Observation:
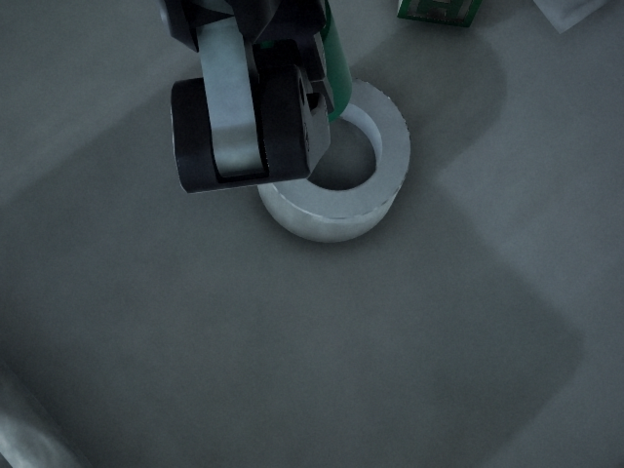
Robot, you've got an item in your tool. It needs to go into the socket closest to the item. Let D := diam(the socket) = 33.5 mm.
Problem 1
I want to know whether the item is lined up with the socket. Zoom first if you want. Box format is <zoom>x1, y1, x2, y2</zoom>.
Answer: <zoom>160, 30, 410, 280</zoom>
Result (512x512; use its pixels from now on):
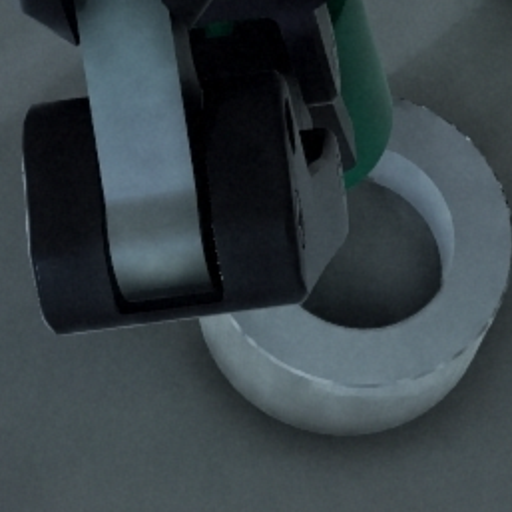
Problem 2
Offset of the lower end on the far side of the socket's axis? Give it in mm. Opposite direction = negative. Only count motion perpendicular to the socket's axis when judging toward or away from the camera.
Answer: 10
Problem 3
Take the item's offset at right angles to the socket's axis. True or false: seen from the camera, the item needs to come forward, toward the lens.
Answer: True
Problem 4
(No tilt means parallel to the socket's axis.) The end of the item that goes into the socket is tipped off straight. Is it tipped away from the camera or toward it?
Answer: away
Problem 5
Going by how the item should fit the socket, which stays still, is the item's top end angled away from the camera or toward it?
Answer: The top end is angled 6 degrees toward the camera.
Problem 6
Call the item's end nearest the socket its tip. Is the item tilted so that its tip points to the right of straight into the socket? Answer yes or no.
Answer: yes
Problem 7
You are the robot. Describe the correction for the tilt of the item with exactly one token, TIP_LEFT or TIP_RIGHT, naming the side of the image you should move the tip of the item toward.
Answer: TIP_LEFT
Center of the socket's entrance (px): (359, 235)
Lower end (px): (306, 117)
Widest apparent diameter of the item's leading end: 174 px
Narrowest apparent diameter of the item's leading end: 166 px
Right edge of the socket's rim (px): (454, 258)
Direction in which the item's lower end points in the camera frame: [0.15, 0.20, 0.97]
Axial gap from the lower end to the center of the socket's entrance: 21 mm
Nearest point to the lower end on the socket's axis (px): (372, 190)
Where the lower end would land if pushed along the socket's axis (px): (297, 166)
